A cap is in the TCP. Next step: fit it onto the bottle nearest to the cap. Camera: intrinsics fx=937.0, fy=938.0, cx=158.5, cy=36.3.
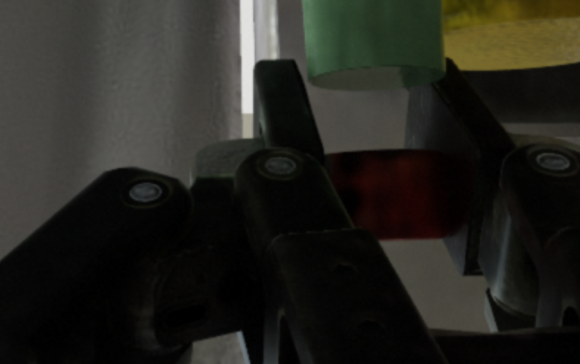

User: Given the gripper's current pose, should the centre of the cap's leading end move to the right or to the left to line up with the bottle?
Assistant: Right
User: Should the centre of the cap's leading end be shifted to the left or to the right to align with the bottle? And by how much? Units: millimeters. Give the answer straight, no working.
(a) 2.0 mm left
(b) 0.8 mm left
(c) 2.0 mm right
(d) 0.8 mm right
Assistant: c
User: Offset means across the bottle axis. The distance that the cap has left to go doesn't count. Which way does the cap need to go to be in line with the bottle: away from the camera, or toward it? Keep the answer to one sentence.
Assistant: It needs to go toward the camera.
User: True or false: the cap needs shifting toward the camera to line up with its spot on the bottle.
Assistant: True
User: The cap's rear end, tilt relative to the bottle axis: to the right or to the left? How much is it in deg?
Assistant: 1 deg right
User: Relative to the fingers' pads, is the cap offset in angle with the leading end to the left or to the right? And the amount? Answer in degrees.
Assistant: 1 deg left
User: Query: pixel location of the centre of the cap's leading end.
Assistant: (368,157)
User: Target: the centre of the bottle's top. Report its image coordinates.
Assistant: (376,79)
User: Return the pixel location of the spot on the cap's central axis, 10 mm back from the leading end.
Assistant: (373,219)
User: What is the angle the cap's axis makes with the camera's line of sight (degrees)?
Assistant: 84
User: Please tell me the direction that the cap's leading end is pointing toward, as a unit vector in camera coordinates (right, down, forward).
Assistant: [-0.03, -0.97, 0.23]
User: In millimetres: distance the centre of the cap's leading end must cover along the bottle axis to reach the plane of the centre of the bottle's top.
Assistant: 11.9 mm
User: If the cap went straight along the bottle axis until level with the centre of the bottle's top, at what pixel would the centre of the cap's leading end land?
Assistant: (363,85)
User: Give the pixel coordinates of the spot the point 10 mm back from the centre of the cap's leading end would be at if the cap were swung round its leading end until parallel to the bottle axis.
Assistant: (372,220)
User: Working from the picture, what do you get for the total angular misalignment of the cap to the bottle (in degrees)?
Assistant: 1
